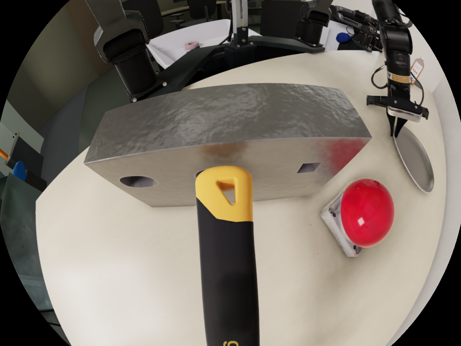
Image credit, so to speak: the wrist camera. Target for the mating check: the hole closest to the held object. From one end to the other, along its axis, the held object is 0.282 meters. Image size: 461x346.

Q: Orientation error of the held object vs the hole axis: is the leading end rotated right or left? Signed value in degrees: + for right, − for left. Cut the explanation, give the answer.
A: 0
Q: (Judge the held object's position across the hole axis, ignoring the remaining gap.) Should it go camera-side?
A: No.
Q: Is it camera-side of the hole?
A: Yes.
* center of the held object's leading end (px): (223, 171)
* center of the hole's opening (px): (219, 175)
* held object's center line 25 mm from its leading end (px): (225, 208)
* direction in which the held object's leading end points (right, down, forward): [-0.07, -0.90, 0.43]
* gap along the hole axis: 6.8 mm
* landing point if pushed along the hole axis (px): (222, 162)
